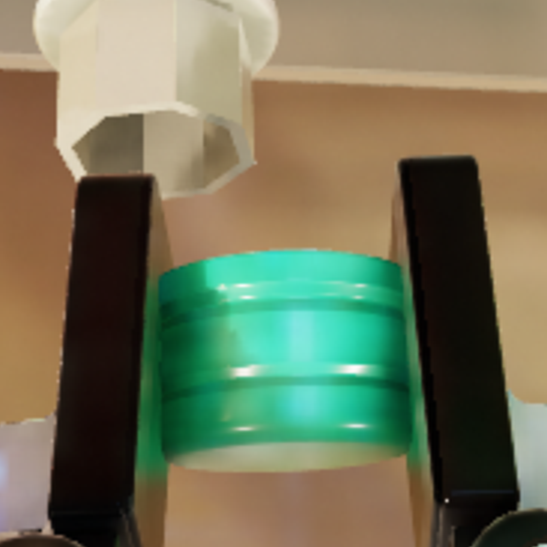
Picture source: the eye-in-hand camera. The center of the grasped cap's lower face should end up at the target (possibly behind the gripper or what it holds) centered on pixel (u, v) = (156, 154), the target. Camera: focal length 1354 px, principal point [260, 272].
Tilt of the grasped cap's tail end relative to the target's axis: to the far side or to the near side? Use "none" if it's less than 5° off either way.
far side
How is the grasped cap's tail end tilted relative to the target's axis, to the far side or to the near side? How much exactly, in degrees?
10° to the far side
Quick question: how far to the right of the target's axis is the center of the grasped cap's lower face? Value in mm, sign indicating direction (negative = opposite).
12
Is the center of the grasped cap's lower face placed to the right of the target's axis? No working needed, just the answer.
yes
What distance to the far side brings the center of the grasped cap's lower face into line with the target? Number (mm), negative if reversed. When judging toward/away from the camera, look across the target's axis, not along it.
2
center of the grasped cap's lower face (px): [280, 284]
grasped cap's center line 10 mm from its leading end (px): [284, 386]
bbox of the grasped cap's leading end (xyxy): [148, 248, 413, 314]
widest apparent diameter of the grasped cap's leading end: 265 px
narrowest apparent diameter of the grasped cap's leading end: 66 px
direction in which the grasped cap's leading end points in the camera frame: [-0.04, -0.97, 0.26]
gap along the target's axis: 16 mm
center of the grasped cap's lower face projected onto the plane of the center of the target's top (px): [274, 141]
